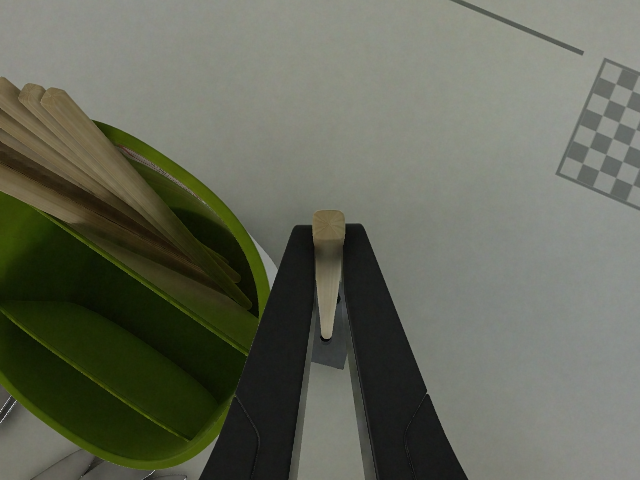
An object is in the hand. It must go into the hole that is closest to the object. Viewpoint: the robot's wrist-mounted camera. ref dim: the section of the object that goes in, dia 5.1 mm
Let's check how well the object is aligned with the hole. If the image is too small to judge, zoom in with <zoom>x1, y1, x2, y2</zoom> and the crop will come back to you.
<zoom>290, 270, 390, 370</zoom>
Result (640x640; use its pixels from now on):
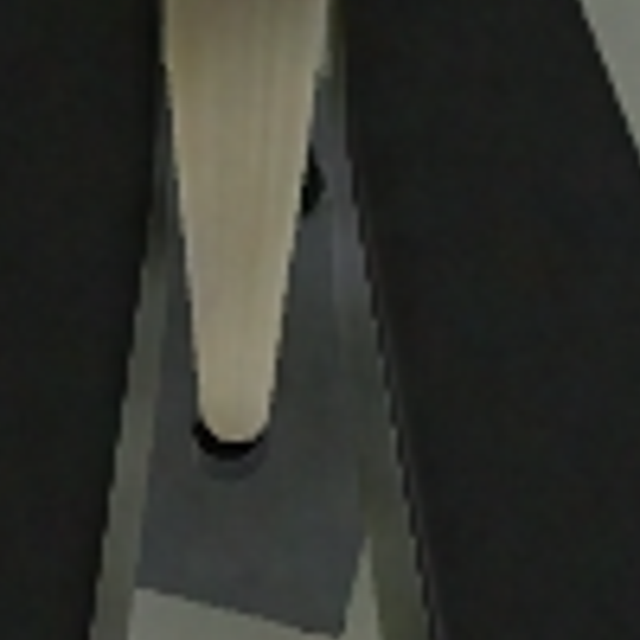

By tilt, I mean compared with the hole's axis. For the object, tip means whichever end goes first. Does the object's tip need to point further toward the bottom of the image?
No

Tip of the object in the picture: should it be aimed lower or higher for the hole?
higher

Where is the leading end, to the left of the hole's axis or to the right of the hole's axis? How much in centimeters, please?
0.0 cm

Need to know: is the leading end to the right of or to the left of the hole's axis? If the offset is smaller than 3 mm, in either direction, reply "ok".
ok

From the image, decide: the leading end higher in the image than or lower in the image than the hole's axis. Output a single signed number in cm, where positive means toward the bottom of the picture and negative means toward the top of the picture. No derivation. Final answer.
-0.3
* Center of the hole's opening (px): (229, 442)
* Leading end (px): (235, 408)
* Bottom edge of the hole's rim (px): (229, 482)
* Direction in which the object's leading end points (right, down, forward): [0.01, 0.24, 0.97]
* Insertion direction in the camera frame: [0.00, 0.09, 1.00]

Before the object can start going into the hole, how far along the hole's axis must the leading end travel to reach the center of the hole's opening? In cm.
Hard to tell from nearly end-on: roughly 0 to 3 cm. A side view would help.
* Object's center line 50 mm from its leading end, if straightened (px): (240, 450)
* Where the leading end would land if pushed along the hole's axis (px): (234, 405)
